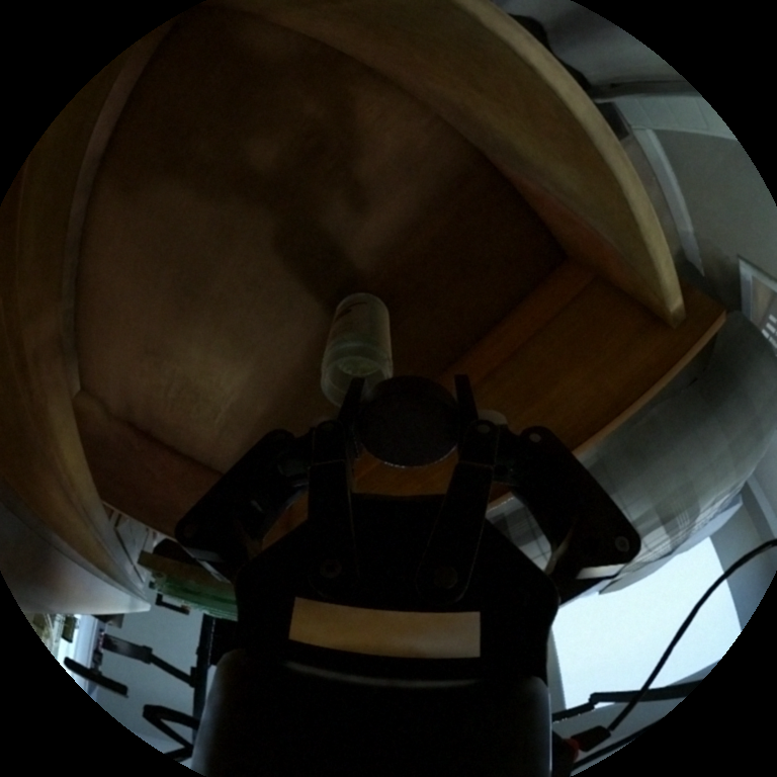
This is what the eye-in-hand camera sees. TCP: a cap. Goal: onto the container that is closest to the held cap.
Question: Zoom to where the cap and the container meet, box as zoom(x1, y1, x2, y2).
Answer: zoom(270, 230, 560, 520)
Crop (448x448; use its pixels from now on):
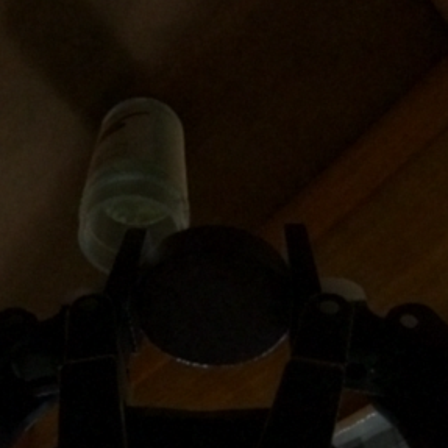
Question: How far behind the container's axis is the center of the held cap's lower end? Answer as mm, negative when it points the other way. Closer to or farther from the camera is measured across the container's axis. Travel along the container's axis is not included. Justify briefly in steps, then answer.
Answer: Leading end at [214, 287], container at [132, 240]
Gap along the axis ≈ 32.7 mm
Pushed straight on, it lands at [205, 220]
Its miss has a component of 18.5 px toward the viewer
Scale that way ≈ 2.26 px/mm
Offset = 18.5 / 2.26 = 8.2 mm
Answer: -8.2
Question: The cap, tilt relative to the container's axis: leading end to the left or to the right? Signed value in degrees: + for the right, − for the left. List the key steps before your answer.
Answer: Leading end at [214, 287]
10 mm back along its center line: [213, 311]
If it were straight, that would be at [218, 313]
The difference has a component of 4.8 px to the left
At about 3.63 px/mm, that's 4.8 / 3.63 = 1.3 mm
Its back end leans asin(1.3 / 10) = 7° that way, so its leading end points to the right
Answer: 7
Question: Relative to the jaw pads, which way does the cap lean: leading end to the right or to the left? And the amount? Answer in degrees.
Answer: 0°
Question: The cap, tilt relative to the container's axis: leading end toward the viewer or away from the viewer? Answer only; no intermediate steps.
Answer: away
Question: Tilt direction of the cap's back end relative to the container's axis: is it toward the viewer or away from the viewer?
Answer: toward
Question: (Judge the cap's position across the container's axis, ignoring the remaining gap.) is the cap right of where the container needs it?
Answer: yes
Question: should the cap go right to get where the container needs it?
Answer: no
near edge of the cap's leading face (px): [218, 223]
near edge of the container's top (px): [128, 195]
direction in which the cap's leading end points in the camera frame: [0.09, -0.58, 0.81]
